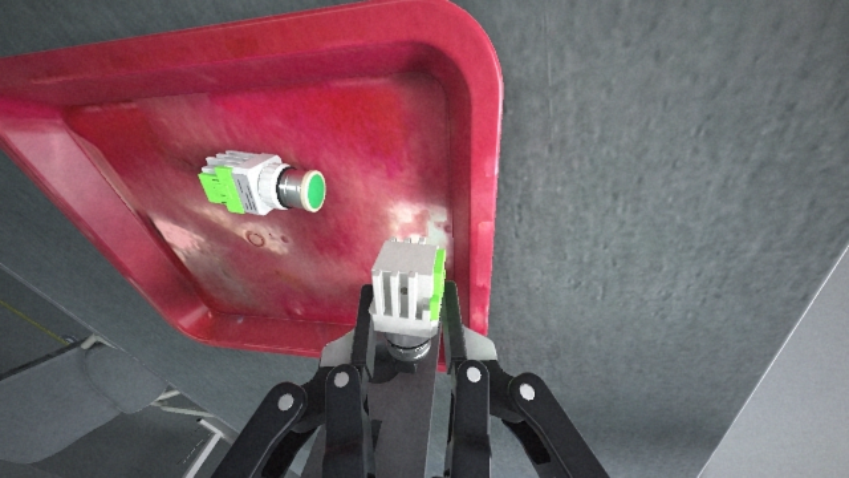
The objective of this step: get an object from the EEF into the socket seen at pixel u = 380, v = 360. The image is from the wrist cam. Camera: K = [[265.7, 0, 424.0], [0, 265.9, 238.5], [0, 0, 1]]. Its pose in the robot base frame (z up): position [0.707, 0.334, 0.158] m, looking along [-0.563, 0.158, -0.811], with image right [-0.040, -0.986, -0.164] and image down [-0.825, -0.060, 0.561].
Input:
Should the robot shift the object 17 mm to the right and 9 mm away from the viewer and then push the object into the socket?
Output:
No. That move goes the wrong way. Tilt the object's rear end 2 degrees toward the viewer, pivoting on its leading end. Shift the object 17 mm to the left and 9 mm away from the viewer. Then slide it straight in.

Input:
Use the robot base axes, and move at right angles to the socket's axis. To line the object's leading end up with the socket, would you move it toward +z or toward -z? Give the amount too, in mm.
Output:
-z, 3 mm

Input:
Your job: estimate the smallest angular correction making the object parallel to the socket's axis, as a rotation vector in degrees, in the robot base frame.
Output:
[0, -2, -1]

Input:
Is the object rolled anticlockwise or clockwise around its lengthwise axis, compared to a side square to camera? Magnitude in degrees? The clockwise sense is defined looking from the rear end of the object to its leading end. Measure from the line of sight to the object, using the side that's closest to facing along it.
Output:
Clockwise, 11 degrees

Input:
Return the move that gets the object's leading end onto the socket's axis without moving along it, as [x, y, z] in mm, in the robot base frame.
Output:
[1.4, 18.9, -3.3]
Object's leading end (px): (408, 356)
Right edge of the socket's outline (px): (402, 358)
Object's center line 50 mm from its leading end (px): (408, 292)
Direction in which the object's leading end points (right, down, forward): [-0.03, 0.84, 0.54]
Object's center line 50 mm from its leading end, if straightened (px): (408, 295)
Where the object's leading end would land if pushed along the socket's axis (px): (408, 371)
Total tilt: 2 degrees
